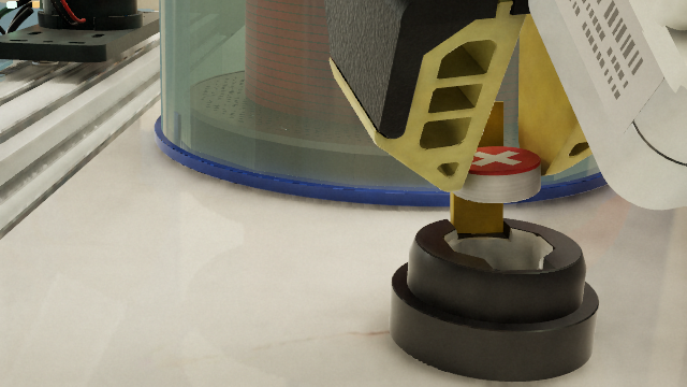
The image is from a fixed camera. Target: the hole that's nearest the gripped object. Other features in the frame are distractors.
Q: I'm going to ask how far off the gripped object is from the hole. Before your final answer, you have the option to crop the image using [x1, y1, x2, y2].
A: [360, 90, 600, 330]
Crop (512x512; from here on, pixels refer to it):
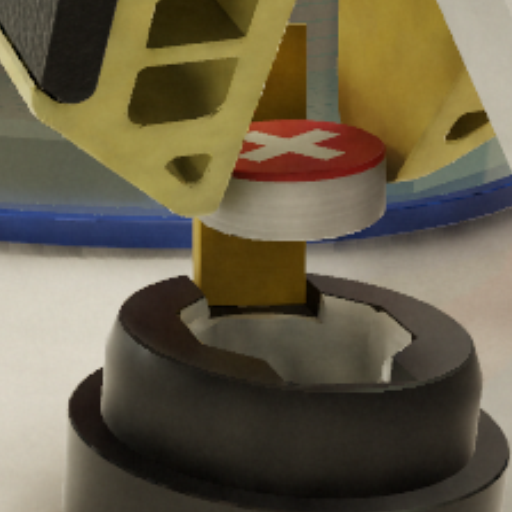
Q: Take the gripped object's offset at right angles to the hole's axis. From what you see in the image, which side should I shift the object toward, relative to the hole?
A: The right
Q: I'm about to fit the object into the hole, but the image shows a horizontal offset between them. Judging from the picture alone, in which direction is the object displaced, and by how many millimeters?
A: Left, 2.6 mm.
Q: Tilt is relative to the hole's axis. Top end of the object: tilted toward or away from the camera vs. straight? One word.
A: toward
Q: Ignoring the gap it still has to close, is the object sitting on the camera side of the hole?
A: No
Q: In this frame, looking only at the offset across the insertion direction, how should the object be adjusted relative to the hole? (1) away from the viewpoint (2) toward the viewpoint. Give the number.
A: 2
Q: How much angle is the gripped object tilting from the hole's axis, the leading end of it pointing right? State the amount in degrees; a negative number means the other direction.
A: 5
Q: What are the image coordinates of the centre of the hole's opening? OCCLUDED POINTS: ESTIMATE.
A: (301, 329)
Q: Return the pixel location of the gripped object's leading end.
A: (289, 211)
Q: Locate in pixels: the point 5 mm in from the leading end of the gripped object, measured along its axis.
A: (288, 170)
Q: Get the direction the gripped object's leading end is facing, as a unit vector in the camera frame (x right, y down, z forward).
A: [0.06, 0.95, 0.32]
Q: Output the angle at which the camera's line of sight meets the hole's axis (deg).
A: 71
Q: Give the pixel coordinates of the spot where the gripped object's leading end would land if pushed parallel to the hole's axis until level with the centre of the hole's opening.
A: (279, 315)
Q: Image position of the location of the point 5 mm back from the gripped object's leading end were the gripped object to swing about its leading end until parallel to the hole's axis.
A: (293, 169)
